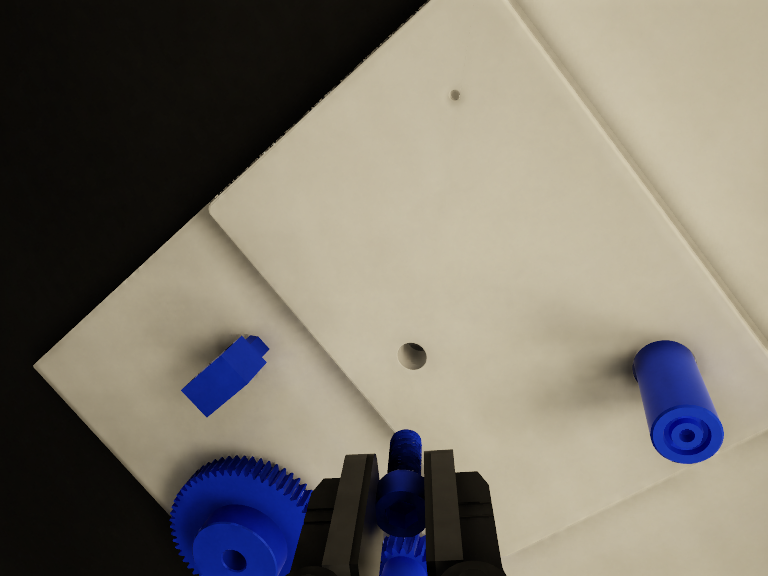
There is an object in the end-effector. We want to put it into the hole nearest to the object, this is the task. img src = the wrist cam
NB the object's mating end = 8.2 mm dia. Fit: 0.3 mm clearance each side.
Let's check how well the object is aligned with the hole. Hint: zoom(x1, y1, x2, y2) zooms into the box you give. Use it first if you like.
zoom(330, 250, 610, 530)
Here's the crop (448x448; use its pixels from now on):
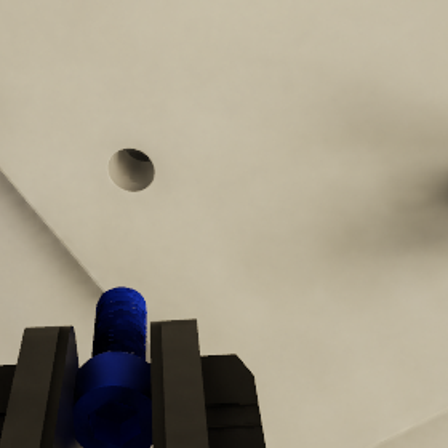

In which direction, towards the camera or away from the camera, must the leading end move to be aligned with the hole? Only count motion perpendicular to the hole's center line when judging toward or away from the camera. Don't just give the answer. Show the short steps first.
Leading end at [121, 308], hole at [130, 170]
Gap along the axis ≈ 38.1 mm
Pushed straight in, it lands at [161, 201]
Its miss has a component of 16.3 px away from the camera
Scale that way ≈ 4.57 px/mm
Offset = 16.3 / 4.57 = 3.6 mm
Final answer: Towards

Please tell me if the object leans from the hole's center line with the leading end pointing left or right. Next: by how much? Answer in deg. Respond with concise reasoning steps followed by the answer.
Leading end at [121, 308]
20 mm back along its center line: [117, 385]
If it were straight, that would be at [93, 382]
The difference has a component of 23.0 px right
At about 6.95 px/mm, that's 23.0 / 6.95 = 3.3 mm
Its rear end leans asin(3.3 / 20) = 9° that way, so its leading end points left
Final answer: Left, 9 degrees

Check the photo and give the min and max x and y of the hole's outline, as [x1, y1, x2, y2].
[108, 149, 153, 191]

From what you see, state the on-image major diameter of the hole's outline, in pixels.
47 px

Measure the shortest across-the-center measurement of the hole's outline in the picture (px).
41 px
